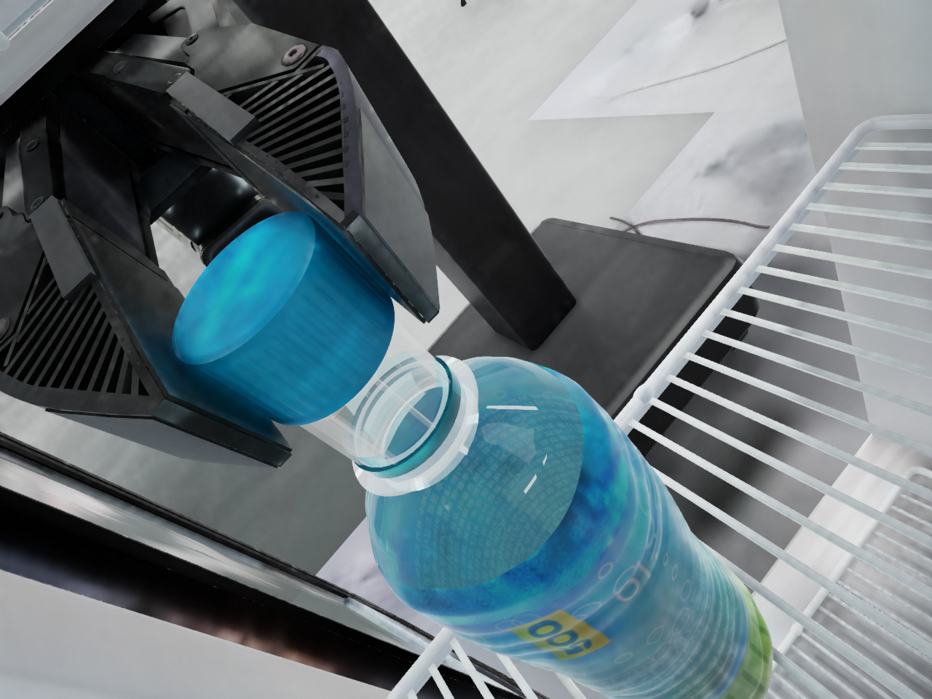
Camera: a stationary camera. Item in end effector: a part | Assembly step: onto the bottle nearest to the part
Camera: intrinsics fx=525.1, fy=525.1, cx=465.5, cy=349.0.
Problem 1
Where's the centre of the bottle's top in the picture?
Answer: [340, 363]
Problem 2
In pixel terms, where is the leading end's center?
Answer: [324, 347]
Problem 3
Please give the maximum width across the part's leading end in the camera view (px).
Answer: 174 px
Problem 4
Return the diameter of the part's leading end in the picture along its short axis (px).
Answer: 100 px
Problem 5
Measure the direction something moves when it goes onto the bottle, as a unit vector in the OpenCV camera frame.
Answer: [0.56, 0.58, 0.59]
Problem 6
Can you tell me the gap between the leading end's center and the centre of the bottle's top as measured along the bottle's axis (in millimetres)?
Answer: 2.8 mm
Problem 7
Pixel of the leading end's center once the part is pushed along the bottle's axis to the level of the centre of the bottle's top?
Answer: [335, 356]
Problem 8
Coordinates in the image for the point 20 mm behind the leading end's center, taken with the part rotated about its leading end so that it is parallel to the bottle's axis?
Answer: [236, 276]
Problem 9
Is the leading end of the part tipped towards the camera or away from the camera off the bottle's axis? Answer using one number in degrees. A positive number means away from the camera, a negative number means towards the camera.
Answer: 10
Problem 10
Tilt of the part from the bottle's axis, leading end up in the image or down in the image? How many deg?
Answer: 0°
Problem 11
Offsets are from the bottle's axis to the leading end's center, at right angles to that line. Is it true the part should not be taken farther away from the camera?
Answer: Yes
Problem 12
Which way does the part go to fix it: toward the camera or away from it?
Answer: Toward the camera, 3.5 mm.
